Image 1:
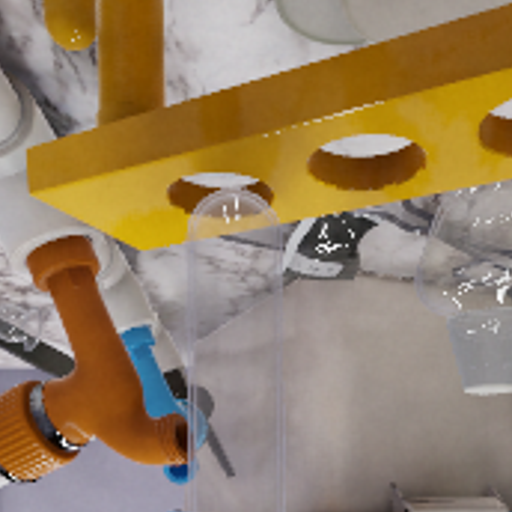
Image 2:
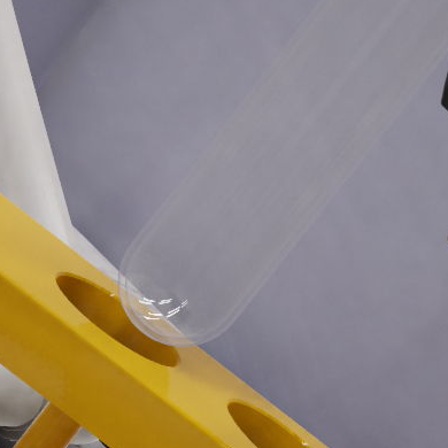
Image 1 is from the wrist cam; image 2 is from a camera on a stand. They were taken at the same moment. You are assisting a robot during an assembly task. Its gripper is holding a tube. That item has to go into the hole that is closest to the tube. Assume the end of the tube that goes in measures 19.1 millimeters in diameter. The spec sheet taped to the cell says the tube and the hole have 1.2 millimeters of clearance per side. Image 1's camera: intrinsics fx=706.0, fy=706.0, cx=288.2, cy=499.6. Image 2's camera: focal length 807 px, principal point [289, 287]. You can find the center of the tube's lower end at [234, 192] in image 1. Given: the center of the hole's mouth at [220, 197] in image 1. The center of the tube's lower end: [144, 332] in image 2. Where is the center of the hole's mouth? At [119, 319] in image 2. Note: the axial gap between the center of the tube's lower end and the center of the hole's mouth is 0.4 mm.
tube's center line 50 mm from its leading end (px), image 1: [236, 437]
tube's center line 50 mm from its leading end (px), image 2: [348, 70]
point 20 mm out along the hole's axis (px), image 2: [200, 214]
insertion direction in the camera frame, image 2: [-0.62, 0.78, 0.08]
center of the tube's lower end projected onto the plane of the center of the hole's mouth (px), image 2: [142, 333]
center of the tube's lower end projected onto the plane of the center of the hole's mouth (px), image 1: [234, 190]
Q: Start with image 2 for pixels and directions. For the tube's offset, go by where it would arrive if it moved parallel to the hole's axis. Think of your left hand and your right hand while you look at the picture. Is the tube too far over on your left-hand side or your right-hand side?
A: It's too far over on the right-hand side.
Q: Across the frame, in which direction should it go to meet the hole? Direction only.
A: left
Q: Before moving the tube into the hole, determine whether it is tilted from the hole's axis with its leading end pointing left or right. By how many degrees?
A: 0°
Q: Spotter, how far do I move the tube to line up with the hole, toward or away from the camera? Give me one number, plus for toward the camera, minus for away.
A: +1.2 mm
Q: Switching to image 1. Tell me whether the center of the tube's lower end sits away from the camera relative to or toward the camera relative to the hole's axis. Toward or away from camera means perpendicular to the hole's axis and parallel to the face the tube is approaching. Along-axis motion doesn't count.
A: toward
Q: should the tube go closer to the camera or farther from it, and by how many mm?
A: farther from the camera, 3.3 mm
